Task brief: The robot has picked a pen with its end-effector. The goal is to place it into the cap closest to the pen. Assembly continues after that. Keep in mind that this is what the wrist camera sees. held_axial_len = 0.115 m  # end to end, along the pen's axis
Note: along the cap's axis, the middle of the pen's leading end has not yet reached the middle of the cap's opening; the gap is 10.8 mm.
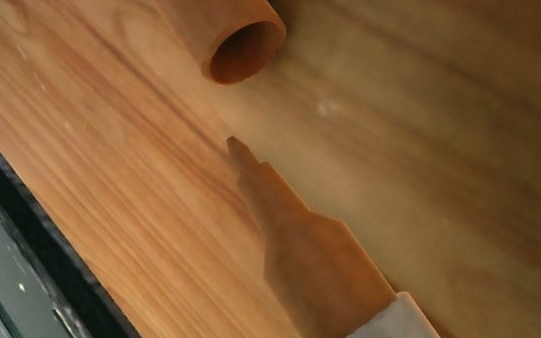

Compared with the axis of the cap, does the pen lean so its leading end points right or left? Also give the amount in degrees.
0°

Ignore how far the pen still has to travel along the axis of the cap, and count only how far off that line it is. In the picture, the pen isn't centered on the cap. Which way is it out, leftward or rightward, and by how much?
Leftward, 8 mm

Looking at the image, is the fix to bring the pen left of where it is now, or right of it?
The fix is to bring it right.

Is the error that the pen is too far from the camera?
No
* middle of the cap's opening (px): (246, 53)
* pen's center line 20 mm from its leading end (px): (331, 291)
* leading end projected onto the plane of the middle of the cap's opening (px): (181, 67)
